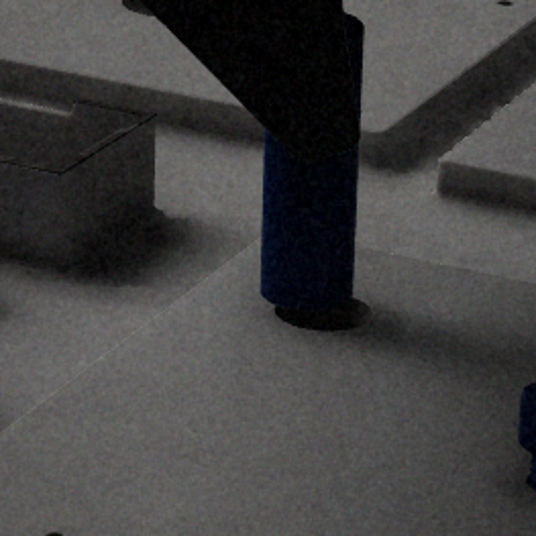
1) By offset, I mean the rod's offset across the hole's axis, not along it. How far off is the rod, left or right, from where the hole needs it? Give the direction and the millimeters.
3.2 mm left
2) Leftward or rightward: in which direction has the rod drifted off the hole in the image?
Leftward
